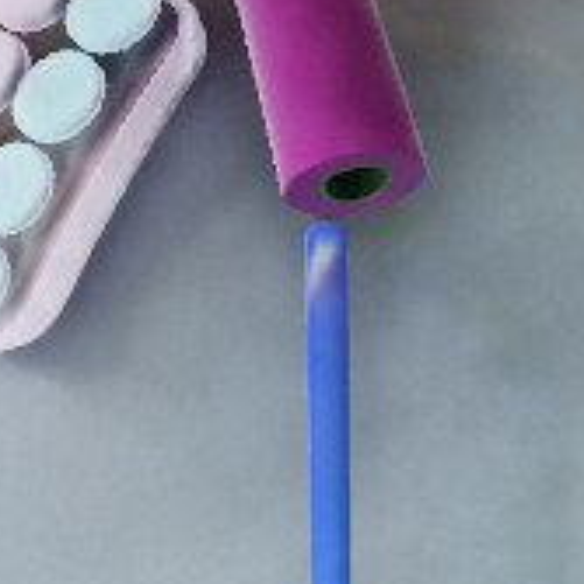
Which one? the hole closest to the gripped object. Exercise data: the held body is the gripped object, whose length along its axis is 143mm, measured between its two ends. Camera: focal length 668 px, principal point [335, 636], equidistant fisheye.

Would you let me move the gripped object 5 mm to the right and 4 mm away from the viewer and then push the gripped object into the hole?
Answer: Not yet. Tilt the gripped object's back end 12° to the right and 7° toward the viewer, pivoting on its leading end. Then make that move, and guide it straight in.
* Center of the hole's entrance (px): [356, 184]
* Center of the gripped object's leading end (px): [327, 221]
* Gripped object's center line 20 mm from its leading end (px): [328, 363]
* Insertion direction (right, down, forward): [-0.20, -0.96, -0.21]
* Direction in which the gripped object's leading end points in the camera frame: [-0.01, -0.94, -0.35]
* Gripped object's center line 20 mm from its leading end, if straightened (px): [357, 357]
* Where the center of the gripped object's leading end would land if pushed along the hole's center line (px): [317, 180]
